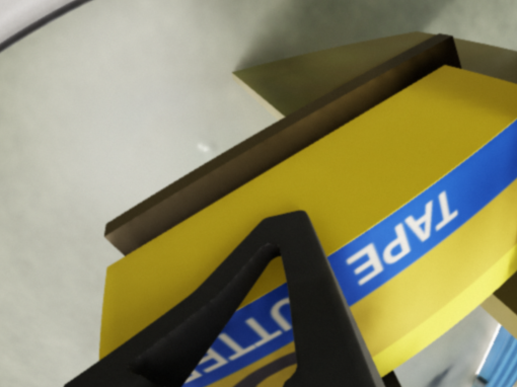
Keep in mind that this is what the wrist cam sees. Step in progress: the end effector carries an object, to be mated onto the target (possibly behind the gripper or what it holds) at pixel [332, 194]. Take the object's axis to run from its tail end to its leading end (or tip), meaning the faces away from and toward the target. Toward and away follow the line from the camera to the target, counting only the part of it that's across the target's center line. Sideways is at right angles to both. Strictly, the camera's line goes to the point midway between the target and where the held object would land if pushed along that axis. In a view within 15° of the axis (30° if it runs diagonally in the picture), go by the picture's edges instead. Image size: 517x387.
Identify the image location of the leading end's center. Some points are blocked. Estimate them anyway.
(322, 233)
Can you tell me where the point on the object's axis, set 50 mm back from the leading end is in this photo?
(380, 306)
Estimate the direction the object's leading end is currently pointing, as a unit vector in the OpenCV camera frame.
[-0.37, -0.35, 0.86]
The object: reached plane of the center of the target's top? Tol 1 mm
no
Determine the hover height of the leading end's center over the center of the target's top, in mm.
10 mm
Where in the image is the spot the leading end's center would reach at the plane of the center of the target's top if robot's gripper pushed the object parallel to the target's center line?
(313, 221)
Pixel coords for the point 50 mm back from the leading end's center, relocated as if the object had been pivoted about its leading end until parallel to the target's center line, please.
(381, 308)
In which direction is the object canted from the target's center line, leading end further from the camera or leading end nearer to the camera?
further
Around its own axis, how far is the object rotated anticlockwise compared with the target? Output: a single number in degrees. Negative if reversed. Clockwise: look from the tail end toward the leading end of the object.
1
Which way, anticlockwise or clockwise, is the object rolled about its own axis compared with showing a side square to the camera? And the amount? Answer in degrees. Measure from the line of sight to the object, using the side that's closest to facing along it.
clockwise, 7°
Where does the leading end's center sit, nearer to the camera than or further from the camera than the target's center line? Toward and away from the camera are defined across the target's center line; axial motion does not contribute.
further
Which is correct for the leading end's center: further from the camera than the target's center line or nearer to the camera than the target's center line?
further
